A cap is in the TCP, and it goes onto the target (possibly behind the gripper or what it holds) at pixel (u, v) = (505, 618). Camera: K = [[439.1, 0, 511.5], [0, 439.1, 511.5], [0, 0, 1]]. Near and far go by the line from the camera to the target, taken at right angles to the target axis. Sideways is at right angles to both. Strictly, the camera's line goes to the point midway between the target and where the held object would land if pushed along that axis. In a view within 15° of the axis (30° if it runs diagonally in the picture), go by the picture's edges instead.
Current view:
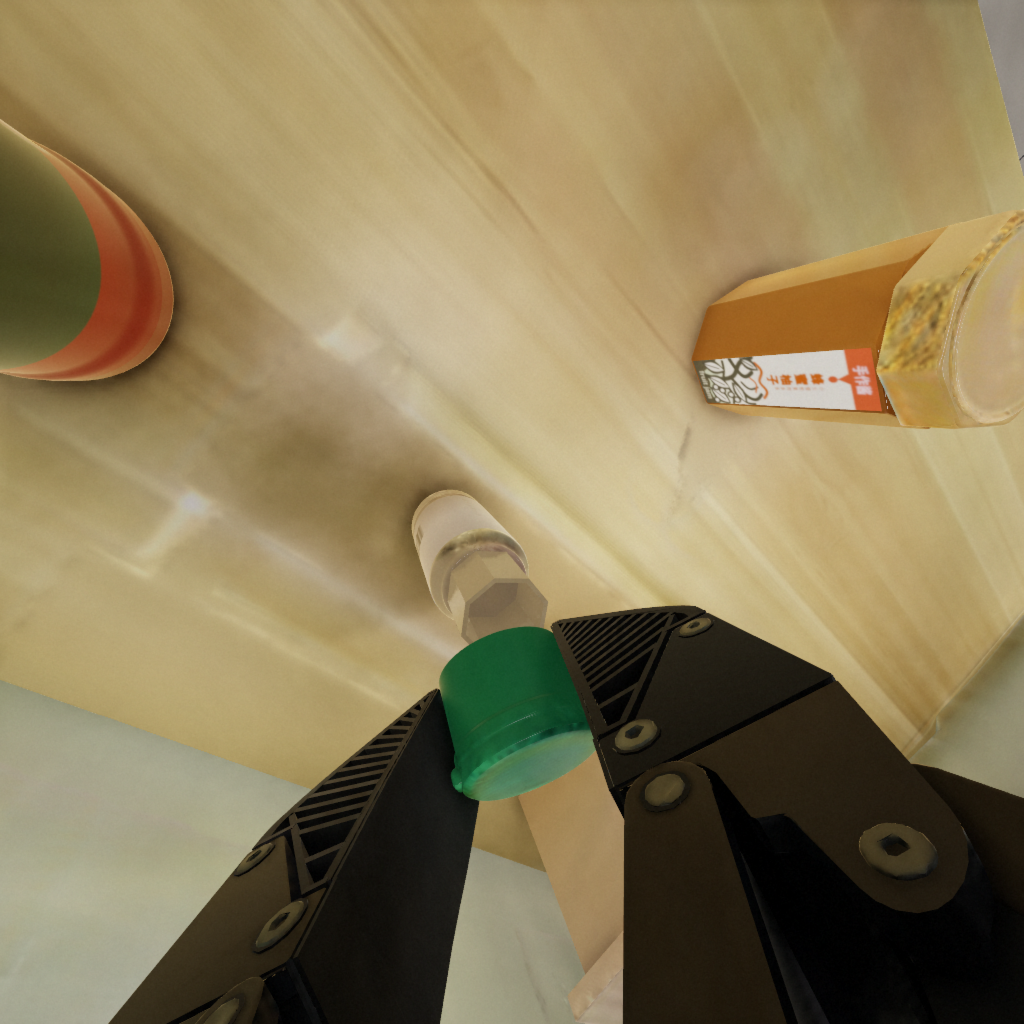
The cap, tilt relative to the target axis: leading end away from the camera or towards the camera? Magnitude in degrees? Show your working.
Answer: If it were straight, the cap would be seen about 39° from end-on
It's seen about 63° from end-on
Its tail end leans 63 - 39 = 24° away from the camera, so its leading end points towards the camera
So: 24° towards
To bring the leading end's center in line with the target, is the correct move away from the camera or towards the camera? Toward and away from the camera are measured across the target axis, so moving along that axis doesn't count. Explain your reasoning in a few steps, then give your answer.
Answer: Leading end at x=500, y=664, target at x=505, y=618
Gap along the axis ≈ 15.4 mm
Pushed straight on, it lands at x=485, y=634
Its miss has a component of 3.5 px away from the camera
Scale that way ≈ 2.83 px/mm
Offset = 3.5 / 2.83 = 1.2 mm
So: towards
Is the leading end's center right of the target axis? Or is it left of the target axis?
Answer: left
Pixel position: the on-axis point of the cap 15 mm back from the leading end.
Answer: x=520, y=719
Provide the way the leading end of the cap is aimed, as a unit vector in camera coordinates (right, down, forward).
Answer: [-0.33, -0.63, 0.70]
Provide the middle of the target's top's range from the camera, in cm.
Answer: 13.5 cm
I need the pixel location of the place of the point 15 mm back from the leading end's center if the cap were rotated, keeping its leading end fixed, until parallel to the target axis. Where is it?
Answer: x=518, y=702
